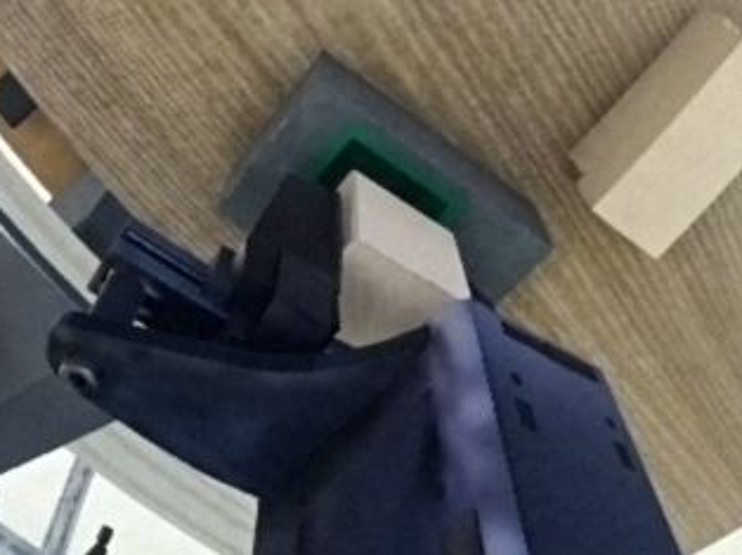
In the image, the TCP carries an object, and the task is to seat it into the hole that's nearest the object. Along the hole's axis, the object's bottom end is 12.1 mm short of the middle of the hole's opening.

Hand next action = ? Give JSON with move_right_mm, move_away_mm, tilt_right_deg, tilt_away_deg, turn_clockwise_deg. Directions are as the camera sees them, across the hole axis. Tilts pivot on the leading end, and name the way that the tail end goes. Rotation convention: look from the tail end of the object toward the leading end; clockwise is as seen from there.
{"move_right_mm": -0.5, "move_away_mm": -1.6, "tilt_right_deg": -1, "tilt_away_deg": 1, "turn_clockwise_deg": 1}
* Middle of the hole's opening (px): (365, 215)
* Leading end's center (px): (368, 246)
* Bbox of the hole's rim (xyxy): [279, 136, 451, 284]
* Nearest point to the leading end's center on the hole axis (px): (365, 240)
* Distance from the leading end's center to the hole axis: 2 mm
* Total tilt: 1°
